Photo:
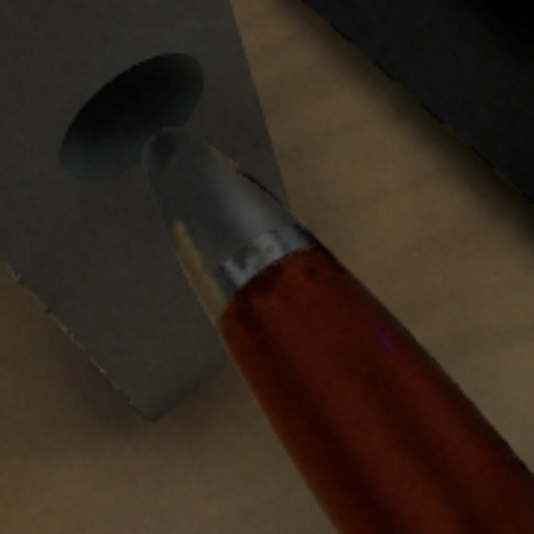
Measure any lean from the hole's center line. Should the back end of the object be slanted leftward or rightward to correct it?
It should be slanted rightward.
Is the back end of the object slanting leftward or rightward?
It slants leftward.
